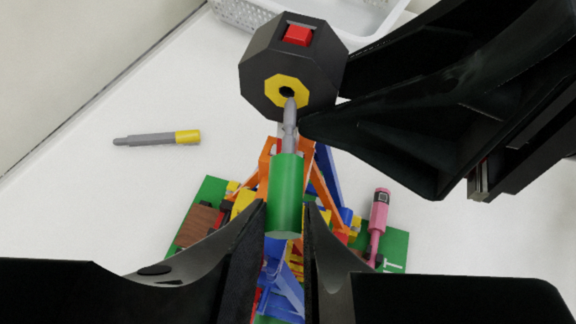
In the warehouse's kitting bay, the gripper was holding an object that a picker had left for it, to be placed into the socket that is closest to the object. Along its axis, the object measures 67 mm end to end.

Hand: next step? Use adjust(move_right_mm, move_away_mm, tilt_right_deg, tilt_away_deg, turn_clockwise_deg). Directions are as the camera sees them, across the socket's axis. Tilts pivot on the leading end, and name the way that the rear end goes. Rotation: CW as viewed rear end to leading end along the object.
adjust(-2.9, -0.9, -14, -6, 0)
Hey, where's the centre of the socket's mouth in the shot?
(286, 92)
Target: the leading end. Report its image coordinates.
(291, 98)
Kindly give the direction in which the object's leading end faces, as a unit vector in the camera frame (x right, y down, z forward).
[0.04, -0.91, 0.41]
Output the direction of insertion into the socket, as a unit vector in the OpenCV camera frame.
[0.24, -0.81, 0.53]
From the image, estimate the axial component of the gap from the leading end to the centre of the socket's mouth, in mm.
1
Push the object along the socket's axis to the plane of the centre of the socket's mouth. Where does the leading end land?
(291, 96)
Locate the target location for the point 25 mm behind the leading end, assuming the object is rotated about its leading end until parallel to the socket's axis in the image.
(276, 137)
